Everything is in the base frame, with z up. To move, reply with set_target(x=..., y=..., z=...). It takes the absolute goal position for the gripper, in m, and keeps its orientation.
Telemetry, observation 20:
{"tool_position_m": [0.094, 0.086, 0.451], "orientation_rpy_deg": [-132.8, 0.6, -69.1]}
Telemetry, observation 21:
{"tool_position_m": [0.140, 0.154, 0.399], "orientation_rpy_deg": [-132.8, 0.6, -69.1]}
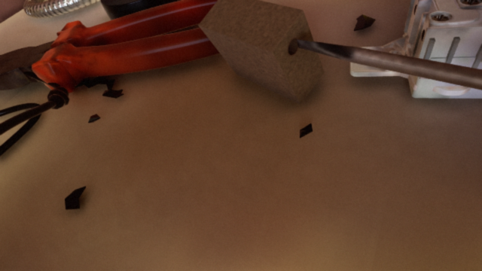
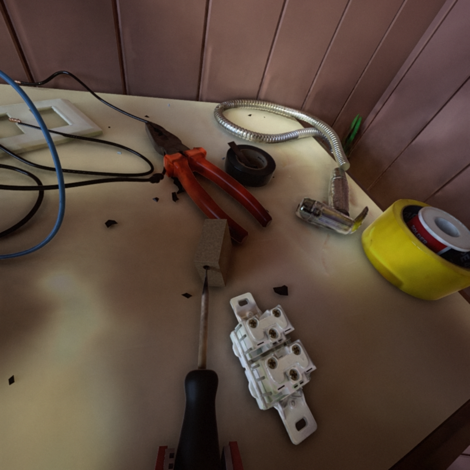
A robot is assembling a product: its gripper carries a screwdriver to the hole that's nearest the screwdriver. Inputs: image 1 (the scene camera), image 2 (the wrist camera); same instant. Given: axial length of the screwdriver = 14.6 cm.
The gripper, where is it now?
[0.140, 0.154, 0.399]

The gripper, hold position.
set_target(x=0.140, y=0.154, z=0.399)

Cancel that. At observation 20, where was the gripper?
[0.094, 0.086, 0.451]

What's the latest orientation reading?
[-132.8, 0.6, -69.1]
